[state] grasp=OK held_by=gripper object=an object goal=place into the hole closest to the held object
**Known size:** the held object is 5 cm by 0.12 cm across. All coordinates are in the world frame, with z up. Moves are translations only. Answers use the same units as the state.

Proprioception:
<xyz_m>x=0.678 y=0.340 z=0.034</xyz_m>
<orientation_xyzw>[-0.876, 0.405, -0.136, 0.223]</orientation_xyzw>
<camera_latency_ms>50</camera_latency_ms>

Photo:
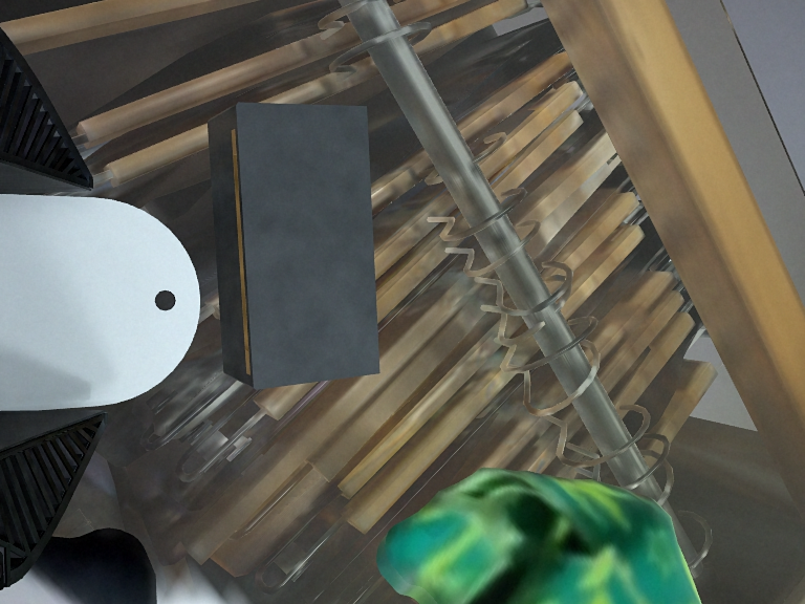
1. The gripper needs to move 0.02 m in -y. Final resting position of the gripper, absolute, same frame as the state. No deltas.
x=0.678 y=0.320 z=0.034
